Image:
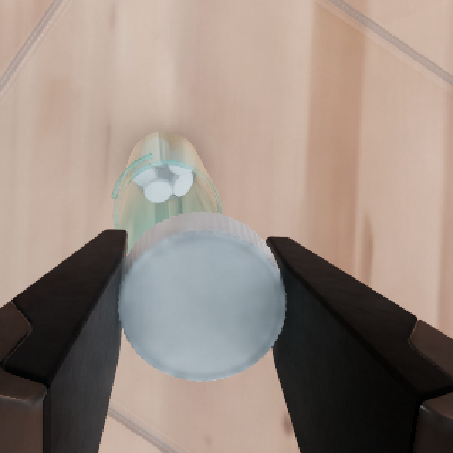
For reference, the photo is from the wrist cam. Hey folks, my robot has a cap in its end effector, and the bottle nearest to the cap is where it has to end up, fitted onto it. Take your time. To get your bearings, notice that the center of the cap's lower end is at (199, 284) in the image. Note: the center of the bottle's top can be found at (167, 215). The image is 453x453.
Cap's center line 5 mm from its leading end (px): (201, 302)
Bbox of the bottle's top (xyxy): [112, 160, 223, 271]
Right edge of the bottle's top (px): (222, 207)
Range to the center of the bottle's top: 12.1 cm
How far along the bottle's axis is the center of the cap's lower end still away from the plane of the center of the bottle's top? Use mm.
Hard to tell from nearly end-on: probably 15 to 28 mm. A look from the side would help.
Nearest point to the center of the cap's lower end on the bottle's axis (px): (170, 252)
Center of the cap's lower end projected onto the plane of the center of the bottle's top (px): (191, 242)
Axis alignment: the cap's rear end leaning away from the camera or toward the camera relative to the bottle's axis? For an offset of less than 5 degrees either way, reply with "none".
Away
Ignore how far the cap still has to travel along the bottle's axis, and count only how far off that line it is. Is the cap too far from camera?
Yes
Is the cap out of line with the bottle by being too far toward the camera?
No
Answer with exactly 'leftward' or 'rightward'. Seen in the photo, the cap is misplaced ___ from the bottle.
rightward
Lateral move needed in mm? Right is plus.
-4 mm
